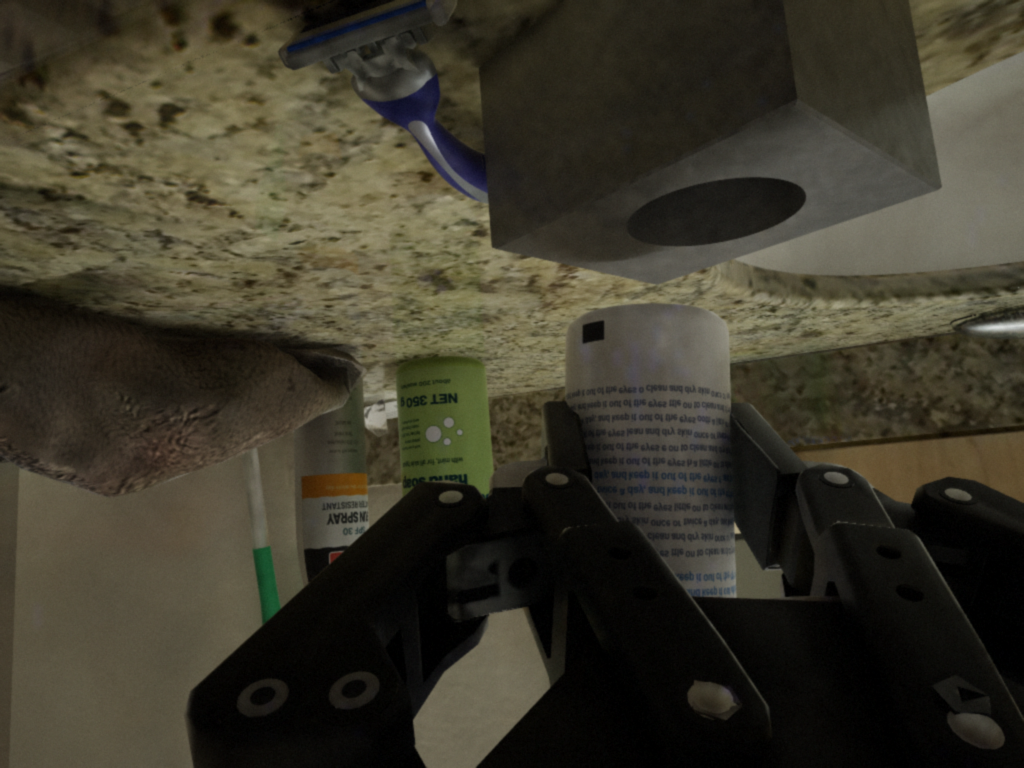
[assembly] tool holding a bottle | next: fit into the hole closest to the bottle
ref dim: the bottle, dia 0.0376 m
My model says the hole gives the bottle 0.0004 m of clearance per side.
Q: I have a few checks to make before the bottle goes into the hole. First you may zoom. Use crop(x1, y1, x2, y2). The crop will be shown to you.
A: crop(300, 30, 870, 600)
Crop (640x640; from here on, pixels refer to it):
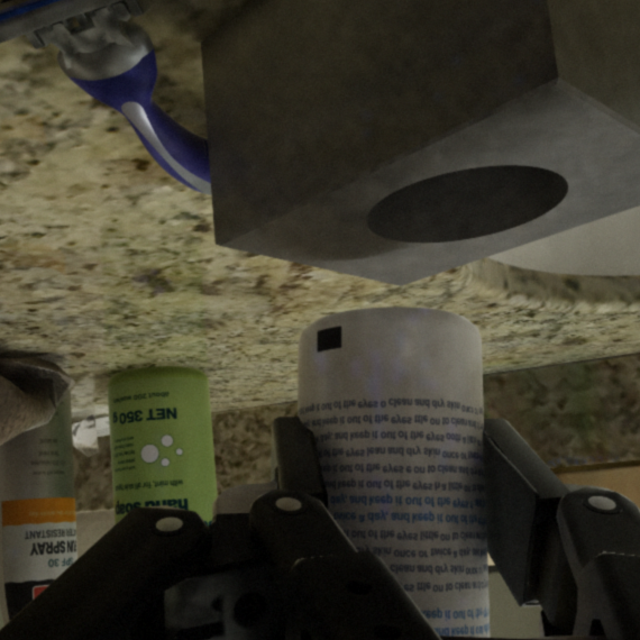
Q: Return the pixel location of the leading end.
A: (387,326)
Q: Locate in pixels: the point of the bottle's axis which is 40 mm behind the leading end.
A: (389,518)
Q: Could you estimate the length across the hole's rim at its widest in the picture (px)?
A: 204 px
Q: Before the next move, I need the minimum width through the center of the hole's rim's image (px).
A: 69 px
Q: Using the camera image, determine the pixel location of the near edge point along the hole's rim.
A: (465,169)
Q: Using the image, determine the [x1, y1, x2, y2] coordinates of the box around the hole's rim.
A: [367, 165, 567, 242]
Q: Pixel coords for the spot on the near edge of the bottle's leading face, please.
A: (380,303)
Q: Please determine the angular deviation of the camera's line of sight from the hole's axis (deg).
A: 70°
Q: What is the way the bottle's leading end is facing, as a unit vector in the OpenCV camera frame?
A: [0.02, -0.99, 0.16]
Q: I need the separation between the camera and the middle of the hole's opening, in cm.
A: 17.2 cm
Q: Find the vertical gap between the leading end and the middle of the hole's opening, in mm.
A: 19.1 mm
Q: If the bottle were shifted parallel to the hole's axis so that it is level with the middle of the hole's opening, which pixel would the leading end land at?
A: (378,239)
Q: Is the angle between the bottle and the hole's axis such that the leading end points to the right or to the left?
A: Right
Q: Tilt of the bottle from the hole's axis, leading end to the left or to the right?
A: Right
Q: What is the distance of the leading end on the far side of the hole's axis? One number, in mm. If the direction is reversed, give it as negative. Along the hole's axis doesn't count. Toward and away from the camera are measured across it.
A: 10.2
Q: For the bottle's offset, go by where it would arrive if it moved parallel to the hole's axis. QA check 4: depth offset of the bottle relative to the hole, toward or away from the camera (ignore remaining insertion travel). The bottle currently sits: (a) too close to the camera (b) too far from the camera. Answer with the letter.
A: b
